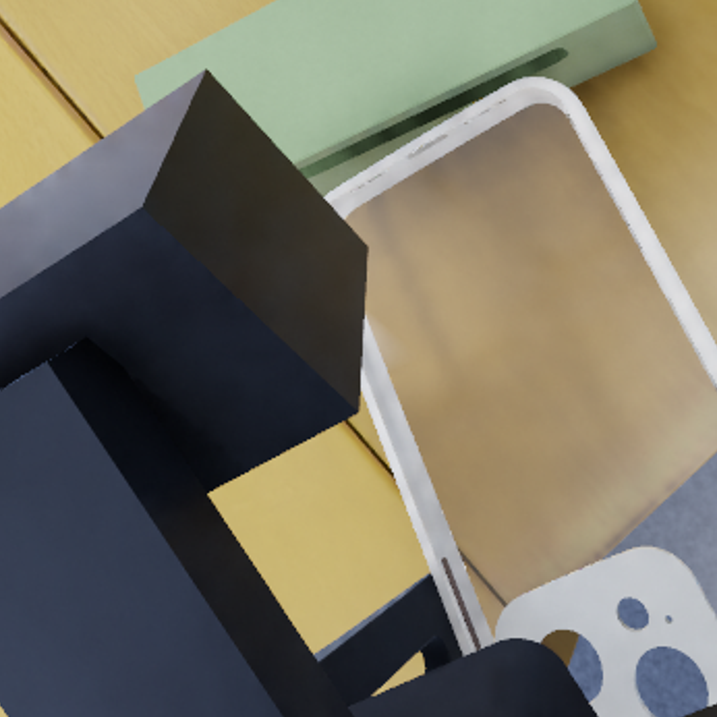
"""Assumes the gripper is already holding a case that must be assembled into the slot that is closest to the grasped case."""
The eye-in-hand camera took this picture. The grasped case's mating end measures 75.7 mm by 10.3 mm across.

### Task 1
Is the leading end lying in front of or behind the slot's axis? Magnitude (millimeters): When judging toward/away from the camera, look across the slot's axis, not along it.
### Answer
Unclear from this view: probably between 13.0 mm in front and 3.0 mm in front. I'd look again from closer, or from another side.

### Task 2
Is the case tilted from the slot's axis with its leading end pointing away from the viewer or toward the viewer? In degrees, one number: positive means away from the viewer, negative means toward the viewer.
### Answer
11

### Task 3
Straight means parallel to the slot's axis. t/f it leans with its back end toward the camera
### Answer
true

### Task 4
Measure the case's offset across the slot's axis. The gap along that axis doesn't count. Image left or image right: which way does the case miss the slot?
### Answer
Image left

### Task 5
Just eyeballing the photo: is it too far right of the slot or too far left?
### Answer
It's too far left.

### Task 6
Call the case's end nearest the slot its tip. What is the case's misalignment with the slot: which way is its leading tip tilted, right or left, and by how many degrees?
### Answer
Left, 3 degrees

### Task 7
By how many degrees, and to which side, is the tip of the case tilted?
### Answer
3° to the left

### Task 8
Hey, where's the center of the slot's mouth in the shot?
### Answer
(422, 118)

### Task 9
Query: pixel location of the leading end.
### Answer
(422, 139)

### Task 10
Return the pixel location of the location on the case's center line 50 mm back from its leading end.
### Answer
(509, 327)

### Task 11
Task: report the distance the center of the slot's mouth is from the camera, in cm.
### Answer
21.4 cm

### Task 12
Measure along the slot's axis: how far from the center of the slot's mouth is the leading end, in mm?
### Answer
6.0 mm

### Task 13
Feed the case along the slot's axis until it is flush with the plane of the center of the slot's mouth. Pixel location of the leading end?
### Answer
(414, 117)

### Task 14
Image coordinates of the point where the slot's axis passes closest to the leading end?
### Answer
(430, 140)
